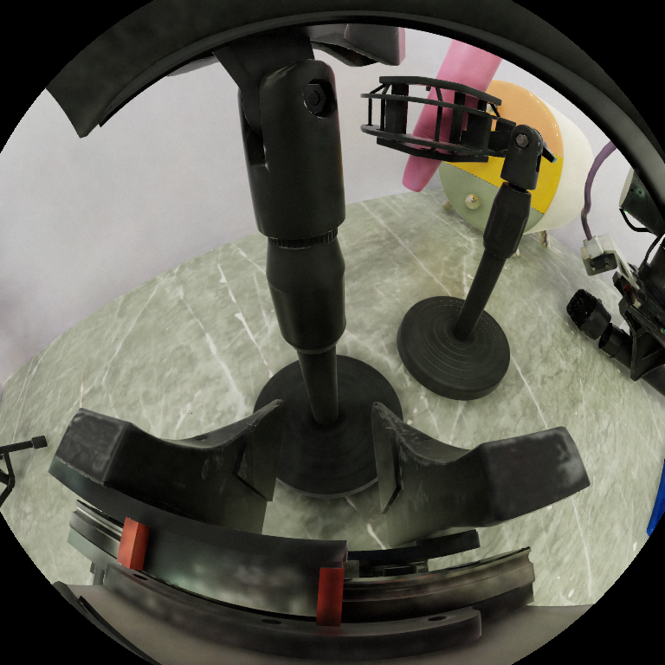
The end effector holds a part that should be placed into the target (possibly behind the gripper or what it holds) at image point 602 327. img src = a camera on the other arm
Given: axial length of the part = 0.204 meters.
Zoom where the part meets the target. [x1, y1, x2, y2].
[560, 290, 660, 390]
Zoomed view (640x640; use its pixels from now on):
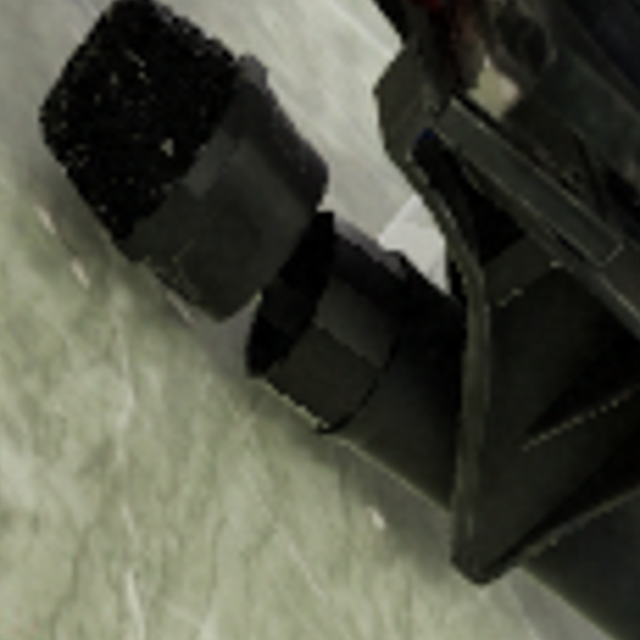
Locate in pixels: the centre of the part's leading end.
(289, 293)
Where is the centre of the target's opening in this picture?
(270, 243)
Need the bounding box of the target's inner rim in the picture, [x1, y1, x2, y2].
[211, 164, 327, 322]
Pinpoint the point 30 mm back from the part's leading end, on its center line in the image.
(389, 363)
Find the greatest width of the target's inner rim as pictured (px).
191 px
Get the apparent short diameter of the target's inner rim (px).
41 px
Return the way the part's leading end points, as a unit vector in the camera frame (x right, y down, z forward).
[-0.72, -0.45, 0.53]
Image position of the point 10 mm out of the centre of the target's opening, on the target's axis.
(301, 276)
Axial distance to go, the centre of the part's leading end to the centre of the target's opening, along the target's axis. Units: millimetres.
9.9 mm
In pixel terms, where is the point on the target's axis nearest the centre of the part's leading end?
(300, 276)
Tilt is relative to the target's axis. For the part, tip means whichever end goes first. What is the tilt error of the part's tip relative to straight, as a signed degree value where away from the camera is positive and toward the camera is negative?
-8°
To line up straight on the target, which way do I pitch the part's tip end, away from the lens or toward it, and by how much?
Away from the lens, 8°
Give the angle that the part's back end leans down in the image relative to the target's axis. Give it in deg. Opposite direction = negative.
-12
